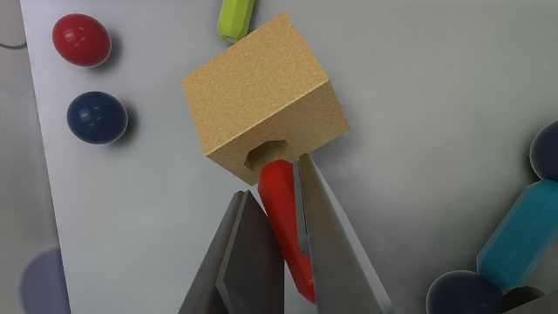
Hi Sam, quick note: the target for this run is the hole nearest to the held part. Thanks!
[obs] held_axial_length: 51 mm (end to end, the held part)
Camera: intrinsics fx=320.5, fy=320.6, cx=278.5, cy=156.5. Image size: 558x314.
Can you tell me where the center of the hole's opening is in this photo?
[268, 156]
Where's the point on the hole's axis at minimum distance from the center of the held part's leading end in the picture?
[271, 163]
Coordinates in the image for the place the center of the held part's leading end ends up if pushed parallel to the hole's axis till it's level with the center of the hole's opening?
[271, 160]
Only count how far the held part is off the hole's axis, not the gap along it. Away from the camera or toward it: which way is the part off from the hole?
away
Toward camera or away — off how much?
3.9 mm away from the camera.
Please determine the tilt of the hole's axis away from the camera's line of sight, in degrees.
58.1°
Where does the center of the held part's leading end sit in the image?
[274, 167]
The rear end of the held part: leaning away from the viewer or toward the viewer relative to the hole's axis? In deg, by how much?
Away, 3.6°
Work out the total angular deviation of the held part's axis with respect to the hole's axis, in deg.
3.6°
